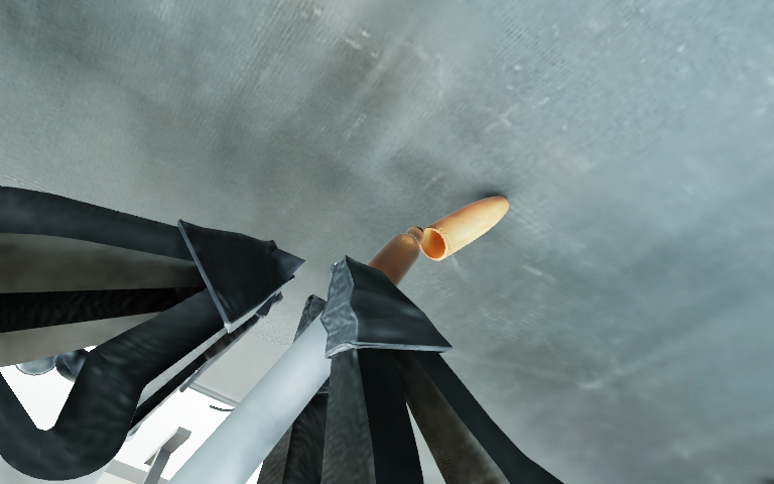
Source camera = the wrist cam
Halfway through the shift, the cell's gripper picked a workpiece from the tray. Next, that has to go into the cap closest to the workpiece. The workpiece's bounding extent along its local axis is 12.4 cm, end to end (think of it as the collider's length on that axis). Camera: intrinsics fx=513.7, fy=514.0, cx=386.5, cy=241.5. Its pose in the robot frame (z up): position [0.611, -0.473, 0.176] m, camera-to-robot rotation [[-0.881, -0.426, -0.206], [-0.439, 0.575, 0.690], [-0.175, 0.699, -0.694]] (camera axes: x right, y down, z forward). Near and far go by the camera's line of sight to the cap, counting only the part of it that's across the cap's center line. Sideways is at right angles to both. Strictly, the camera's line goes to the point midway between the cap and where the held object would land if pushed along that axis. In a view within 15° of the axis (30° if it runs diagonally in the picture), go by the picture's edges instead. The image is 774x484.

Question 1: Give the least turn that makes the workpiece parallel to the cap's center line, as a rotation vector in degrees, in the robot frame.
[-3, 15, 2]

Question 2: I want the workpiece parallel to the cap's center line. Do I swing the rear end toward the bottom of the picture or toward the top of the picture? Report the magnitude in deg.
13° up

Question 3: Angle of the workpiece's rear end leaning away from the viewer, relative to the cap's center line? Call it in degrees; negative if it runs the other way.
-8

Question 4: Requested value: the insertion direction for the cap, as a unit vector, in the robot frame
[-0.57, 0.00, -0.82]

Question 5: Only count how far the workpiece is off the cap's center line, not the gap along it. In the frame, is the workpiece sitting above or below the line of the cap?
Above

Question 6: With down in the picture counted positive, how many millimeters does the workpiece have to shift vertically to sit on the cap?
6.7 mm

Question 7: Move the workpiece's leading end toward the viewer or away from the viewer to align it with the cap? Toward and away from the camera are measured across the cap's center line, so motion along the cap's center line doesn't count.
away

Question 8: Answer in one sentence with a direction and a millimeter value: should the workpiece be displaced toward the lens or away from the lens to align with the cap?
It should be displaced 5.8 mm away from the lens.
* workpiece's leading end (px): (420, 229)
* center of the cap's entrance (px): (432, 244)
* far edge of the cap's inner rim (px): (422, 249)
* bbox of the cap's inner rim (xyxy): [420, 229, 445, 258]
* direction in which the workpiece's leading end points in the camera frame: [0.43, -0.47, 0.77]
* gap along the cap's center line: 7.9 mm
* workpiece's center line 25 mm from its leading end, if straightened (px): (372, 254)
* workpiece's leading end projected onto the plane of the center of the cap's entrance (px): (434, 222)
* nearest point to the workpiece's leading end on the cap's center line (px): (419, 251)
